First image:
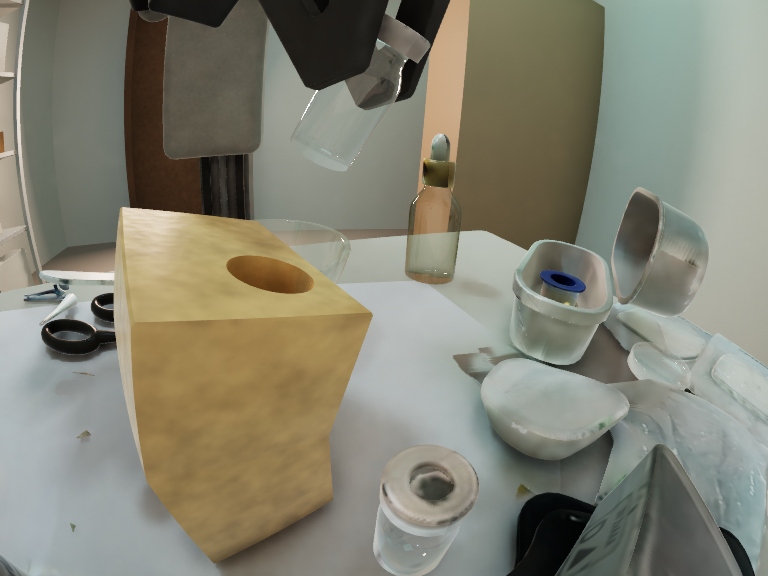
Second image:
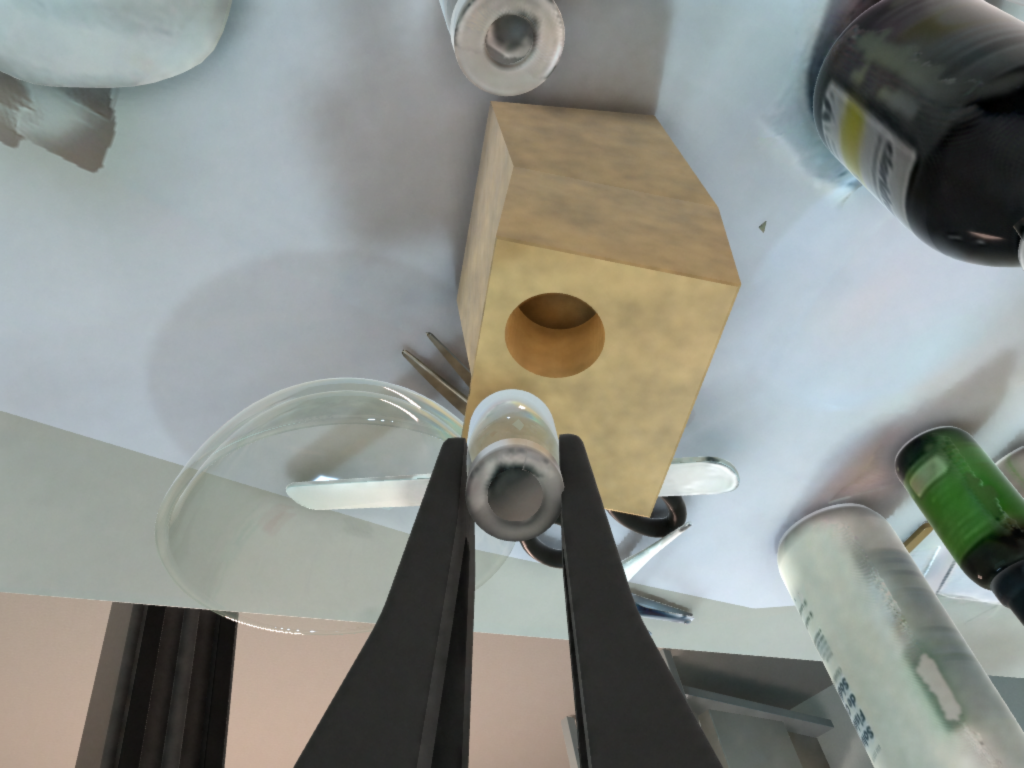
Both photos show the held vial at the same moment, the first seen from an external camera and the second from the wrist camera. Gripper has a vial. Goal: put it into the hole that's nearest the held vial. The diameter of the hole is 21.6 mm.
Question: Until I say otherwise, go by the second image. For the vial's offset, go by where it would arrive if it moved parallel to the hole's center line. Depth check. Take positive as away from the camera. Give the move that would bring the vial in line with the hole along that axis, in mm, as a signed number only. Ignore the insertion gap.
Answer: -2.7
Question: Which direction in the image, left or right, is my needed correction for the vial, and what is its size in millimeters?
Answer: Right, 6.2 mm
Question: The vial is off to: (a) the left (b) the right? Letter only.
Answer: a
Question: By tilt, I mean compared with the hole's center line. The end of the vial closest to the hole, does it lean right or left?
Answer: It leans left.
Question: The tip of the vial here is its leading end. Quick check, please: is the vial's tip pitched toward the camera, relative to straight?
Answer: No
